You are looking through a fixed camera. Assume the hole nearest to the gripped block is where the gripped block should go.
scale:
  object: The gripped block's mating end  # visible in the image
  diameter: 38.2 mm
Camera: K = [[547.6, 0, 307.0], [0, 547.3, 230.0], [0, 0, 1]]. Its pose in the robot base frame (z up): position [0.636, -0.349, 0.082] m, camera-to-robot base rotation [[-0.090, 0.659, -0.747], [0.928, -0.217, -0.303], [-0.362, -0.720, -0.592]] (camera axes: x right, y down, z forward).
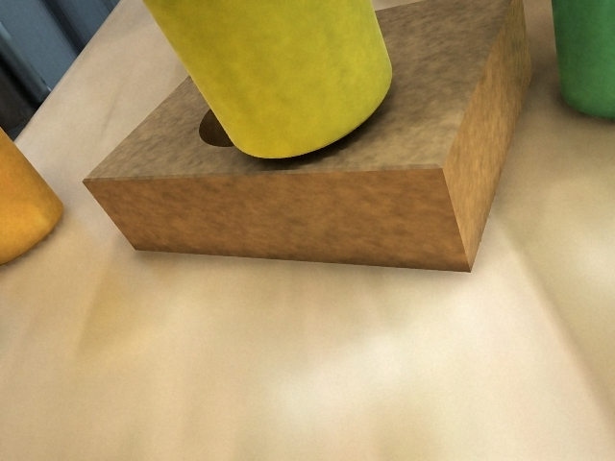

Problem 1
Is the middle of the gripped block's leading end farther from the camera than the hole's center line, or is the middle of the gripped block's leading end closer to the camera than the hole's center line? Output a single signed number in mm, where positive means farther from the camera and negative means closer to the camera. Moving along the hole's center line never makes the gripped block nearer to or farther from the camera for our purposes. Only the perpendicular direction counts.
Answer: -20.5
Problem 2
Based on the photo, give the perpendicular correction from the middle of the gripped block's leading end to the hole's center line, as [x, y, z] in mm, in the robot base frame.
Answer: [-17.0, -14.3, 0.0]
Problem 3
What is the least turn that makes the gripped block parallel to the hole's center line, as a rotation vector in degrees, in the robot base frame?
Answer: [0, -8, 0]
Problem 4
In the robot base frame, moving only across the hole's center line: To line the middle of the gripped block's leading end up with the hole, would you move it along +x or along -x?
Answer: -x
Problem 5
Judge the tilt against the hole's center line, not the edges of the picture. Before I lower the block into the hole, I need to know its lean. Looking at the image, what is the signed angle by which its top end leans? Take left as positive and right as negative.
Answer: 2°
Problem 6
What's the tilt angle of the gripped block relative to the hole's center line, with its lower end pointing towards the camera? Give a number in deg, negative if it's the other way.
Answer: -7
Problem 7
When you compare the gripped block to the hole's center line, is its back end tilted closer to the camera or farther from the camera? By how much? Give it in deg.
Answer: Closer, 7 degrees
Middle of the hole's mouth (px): (268, 100)
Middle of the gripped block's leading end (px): (308, 99)
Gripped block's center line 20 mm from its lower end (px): (269, 17)
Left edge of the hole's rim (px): (198, 132)
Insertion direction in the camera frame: [0.36, 0.72, 0.59]
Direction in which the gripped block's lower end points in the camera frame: [0.37, 0.62, 0.69]
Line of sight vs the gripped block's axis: 58 degrees
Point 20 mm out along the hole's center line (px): (234, 26)
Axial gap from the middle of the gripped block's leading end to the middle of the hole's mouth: 4.9 mm
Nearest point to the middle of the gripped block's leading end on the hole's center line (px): (260, 83)
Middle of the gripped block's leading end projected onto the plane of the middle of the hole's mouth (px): (316, 118)
